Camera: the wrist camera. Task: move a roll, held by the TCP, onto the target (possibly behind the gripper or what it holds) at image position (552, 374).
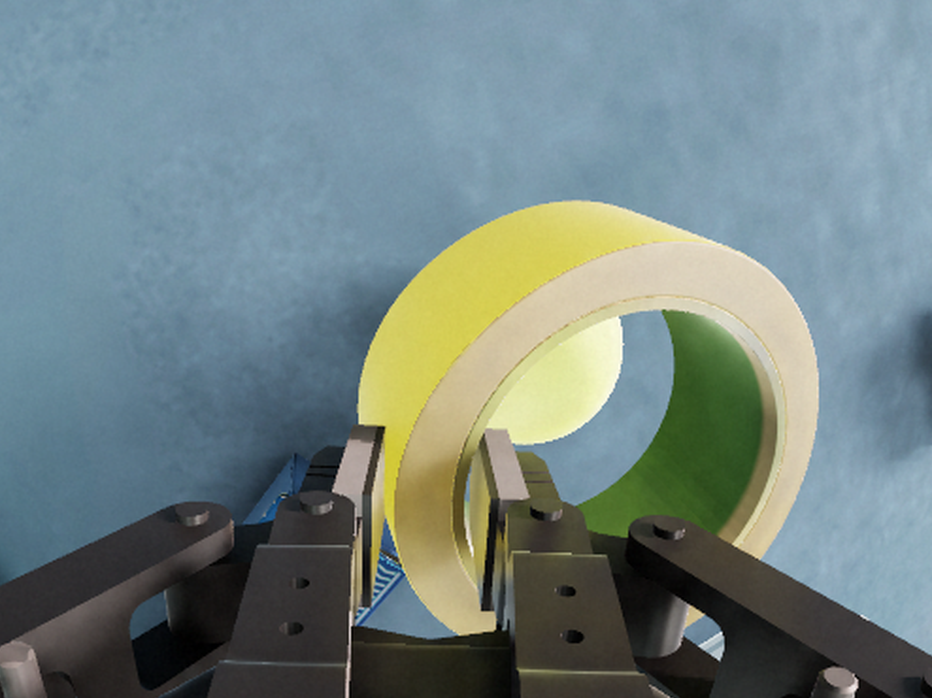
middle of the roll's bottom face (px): (552, 392)
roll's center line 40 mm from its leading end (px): (617, 460)
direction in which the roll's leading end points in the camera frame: [-0.17, -0.36, 0.92]
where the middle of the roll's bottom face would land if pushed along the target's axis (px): (535, 373)

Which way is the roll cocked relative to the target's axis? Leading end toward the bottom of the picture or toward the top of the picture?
up

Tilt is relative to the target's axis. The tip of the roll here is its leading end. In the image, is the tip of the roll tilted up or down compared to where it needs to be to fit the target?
up

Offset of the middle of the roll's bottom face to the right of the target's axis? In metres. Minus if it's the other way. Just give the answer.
-0.0053

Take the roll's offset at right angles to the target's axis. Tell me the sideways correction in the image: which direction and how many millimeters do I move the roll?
Right, 5.3 mm
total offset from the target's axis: 0.0053 m
